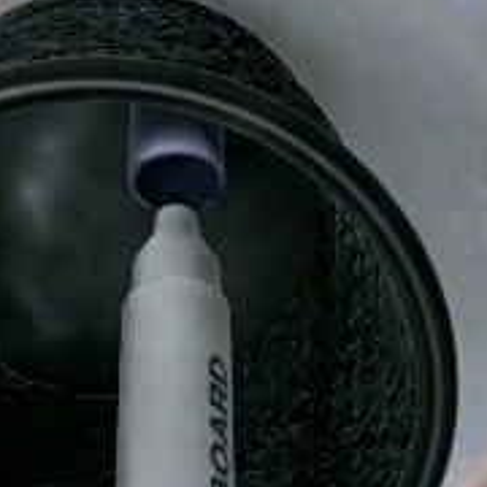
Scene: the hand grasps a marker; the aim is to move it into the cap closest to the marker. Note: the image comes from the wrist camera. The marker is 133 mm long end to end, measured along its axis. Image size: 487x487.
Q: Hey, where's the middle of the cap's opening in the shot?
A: (176, 183)

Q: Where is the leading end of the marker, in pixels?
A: (176, 194)

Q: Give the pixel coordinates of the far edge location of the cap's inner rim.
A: (177, 210)

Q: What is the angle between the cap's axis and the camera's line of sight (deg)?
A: 47 degrees

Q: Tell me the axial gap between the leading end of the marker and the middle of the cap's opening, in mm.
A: 9.1 mm

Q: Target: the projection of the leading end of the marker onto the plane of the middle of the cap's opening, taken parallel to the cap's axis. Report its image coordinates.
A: (175, 153)

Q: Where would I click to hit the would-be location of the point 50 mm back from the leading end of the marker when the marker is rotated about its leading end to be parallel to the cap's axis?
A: (180, 466)

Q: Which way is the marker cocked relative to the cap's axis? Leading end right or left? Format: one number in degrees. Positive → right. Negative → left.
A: 1

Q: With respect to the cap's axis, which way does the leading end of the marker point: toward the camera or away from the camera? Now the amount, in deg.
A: away, 7 degrees

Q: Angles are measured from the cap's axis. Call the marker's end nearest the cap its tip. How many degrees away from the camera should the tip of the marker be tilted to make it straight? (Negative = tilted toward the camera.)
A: -7°

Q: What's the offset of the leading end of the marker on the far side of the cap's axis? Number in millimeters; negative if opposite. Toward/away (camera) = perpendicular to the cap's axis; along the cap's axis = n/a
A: -7.3

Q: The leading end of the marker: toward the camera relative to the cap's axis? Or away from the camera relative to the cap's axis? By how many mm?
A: toward, 7.3 mm
